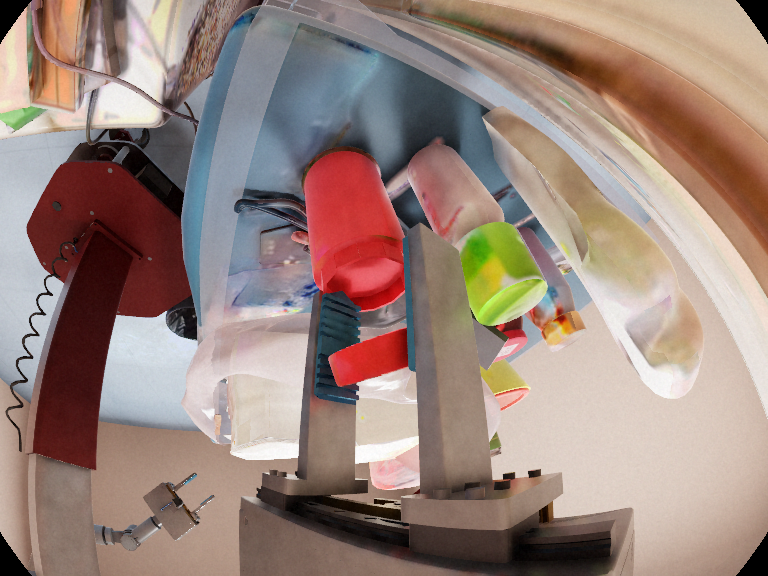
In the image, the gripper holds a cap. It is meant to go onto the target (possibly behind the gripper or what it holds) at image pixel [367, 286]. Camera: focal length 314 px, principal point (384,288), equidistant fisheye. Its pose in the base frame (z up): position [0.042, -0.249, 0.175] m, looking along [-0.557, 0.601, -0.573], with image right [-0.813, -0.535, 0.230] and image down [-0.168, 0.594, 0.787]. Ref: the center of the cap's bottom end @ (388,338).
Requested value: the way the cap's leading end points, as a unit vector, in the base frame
[0.27, -0.24, -0.93]
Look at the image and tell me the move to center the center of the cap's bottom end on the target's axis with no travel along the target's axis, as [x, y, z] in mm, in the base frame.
[-2.7, 7.3, 0.0]
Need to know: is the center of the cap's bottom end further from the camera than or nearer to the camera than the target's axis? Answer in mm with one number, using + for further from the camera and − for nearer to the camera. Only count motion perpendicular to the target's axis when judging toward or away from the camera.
-7.4
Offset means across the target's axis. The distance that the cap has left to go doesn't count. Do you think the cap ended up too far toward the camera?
Yes
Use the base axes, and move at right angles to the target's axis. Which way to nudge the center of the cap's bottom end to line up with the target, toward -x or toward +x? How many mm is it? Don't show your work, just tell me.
-x, 2.7 mm
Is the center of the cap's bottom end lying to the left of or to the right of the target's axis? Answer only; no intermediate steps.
Right
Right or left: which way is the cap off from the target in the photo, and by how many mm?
Right, 2.6 mm
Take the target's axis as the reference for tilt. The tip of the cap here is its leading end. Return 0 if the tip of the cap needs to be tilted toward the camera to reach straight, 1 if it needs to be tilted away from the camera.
1
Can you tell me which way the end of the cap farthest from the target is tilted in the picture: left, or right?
Right
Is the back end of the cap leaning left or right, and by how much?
Right, 3.0°
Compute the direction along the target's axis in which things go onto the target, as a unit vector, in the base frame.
[0.00, 0.00, -1.00]
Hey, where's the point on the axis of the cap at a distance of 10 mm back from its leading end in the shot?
(396,363)
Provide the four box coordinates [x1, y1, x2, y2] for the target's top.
[322, 255, 411, 312]
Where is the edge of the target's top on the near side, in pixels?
(359,257)
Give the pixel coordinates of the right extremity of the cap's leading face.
(446,319)
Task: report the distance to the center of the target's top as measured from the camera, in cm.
14.1 cm
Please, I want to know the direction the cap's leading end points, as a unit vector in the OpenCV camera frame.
[-0.31, -0.92, 0.24]
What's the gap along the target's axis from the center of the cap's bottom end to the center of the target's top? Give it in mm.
31.1 mm
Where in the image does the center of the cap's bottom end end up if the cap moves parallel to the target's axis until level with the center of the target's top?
(371,275)
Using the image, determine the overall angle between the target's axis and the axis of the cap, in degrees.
21.4 degrees
